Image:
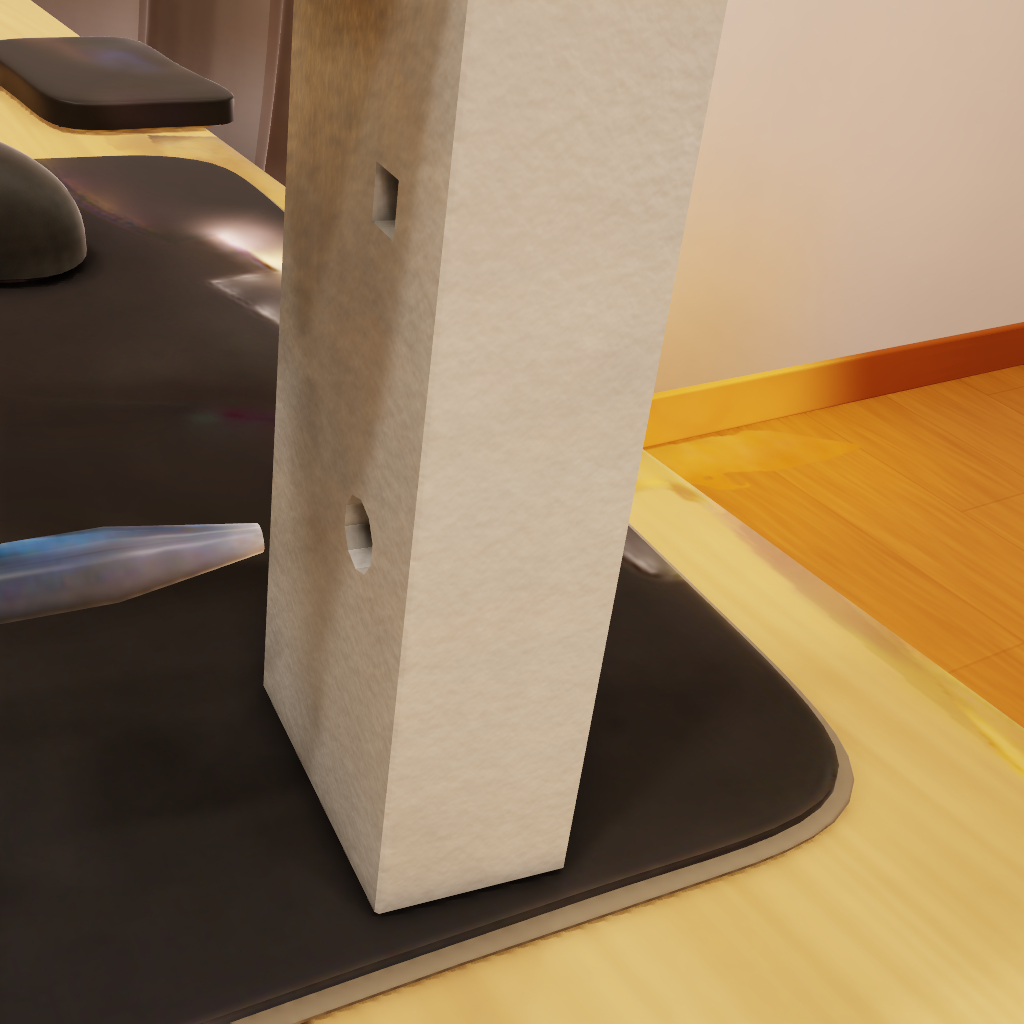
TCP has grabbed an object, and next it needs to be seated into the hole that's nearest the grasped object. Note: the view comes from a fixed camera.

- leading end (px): (260, 537)
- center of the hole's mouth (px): (358, 534)
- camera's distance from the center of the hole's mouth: 19.1 cm
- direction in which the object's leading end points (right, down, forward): [0.92, -0.18, 0.36]
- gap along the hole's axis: 12.8 mm
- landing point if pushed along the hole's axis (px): (350, 526)
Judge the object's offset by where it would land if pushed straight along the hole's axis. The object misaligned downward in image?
No
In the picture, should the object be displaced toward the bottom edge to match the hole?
Yes
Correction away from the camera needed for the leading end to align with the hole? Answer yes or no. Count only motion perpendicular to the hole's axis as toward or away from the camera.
no
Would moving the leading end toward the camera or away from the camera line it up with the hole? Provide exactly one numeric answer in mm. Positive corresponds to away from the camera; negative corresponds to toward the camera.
-2.6
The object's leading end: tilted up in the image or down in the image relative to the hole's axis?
up
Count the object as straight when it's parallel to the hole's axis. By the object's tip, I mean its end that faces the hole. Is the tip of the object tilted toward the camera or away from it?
toward
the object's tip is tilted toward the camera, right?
yes
